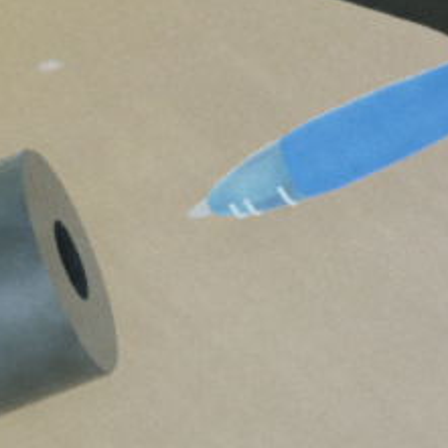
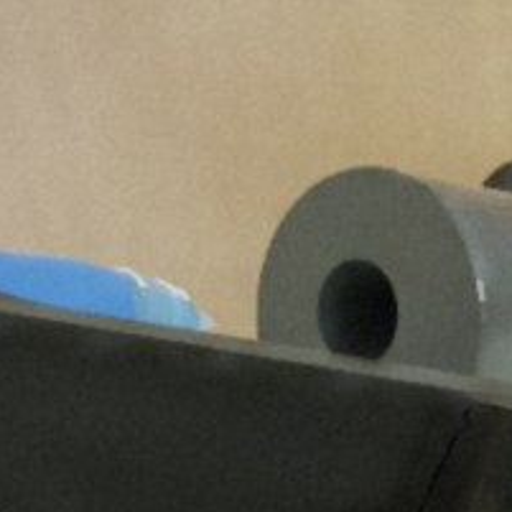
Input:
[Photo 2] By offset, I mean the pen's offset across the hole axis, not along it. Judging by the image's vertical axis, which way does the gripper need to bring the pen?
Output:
Up
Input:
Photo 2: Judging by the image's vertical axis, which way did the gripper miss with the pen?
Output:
Down
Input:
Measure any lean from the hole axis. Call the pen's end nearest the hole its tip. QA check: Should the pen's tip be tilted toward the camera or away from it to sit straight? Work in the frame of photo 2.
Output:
The tip should be tilted 10° toward the camera.
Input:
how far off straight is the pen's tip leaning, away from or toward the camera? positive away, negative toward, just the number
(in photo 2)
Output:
+10°
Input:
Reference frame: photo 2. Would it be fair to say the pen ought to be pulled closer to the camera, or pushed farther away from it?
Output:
pulled
